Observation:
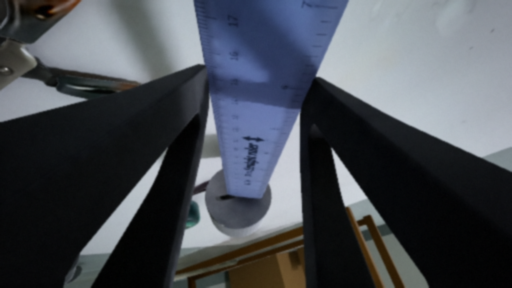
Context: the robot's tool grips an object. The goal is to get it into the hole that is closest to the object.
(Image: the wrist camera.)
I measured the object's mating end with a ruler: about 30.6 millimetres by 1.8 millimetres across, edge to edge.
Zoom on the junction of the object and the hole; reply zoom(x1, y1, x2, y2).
zoom(200, 110, 300, 210)
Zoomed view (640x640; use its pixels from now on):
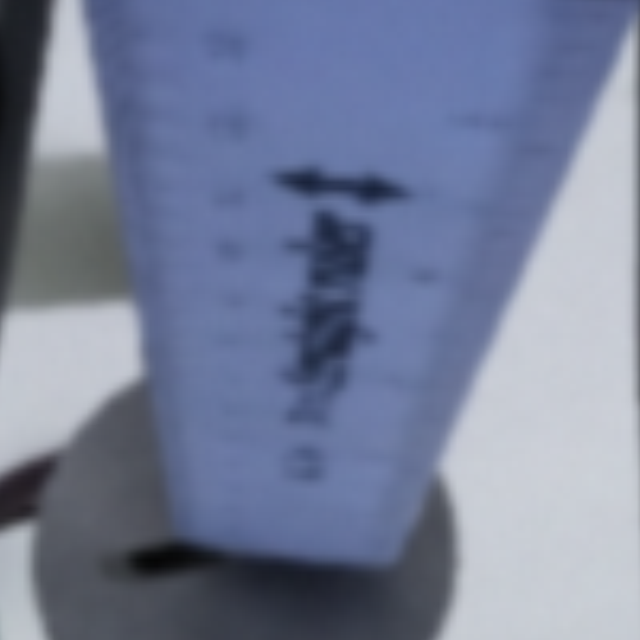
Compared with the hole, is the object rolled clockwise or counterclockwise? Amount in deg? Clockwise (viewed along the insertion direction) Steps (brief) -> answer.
Across its leading end, its midline runs from (181, 539) to (390, 563)
Matched to the hole, that would run from (182, 575) to (387, 528)
So it's rolled about 20° clockwise
Final answer: Clockwise, 20°
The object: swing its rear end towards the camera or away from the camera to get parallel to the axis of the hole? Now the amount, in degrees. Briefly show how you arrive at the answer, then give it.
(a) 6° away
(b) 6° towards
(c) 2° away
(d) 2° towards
Leading end at (286, 551)
50 mm back along its center line: (297, 454)
If it were straight, that would be at (299, 410)
The difference has a component of 42.9 px towards the camera
At about 8.51 px/mm, that's 42.9 / 8.51 = 5.0 mm
Its rear end leans asin(5.0 / 50) = 6° that way, so its leading end points away from the camera
Final answer: a
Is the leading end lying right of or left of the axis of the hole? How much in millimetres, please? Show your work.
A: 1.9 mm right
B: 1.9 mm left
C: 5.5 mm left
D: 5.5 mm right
Leading end at (286, 551), hole at (247, 541)
Gap along the axis ≈ 1.0 mm
Pushed straight in, it lands at (285, 554)
Its miss has a component of 39.3 px right
Scale that way ≈ 7.18 px/mm
Offset = 39.3 / 7.18 = 5.5 mm
Final answer: D
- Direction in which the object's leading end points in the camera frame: [-0.07, 0.41, 0.91]
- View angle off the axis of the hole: 18°
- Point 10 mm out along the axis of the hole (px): (247, 517)
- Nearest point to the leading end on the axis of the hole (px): (247, 538)
